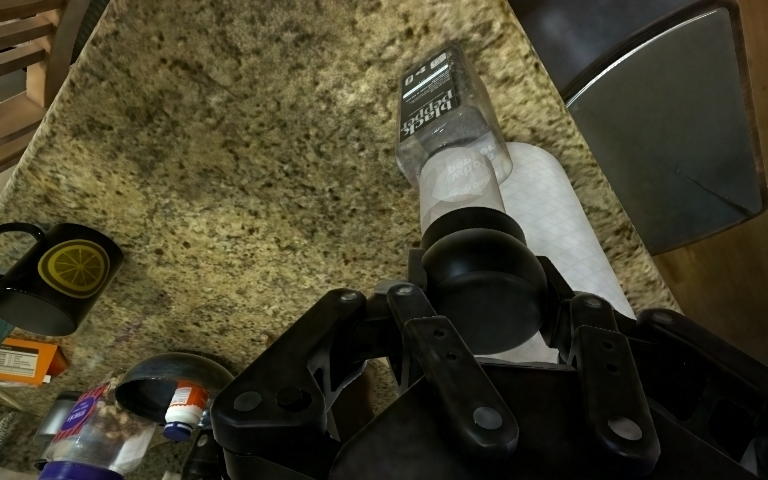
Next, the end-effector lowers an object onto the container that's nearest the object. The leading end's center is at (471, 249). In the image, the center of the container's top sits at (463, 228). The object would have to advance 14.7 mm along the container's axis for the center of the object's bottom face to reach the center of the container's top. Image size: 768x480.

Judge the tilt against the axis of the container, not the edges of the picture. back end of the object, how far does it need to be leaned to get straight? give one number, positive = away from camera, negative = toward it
+6°

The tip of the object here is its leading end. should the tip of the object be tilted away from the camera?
no

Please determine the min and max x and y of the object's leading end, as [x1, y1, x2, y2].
[419, 205, 525, 286]

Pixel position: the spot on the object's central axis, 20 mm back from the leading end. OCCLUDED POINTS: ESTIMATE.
(475, 279)

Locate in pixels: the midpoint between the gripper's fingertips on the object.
(472, 268)

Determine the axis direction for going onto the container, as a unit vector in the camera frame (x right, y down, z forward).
[0.05, -0.69, 0.72]

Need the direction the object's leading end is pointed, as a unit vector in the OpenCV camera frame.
[0.09, -0.61, 0.79]

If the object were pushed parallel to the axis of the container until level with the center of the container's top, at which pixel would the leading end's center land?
(468, 228)
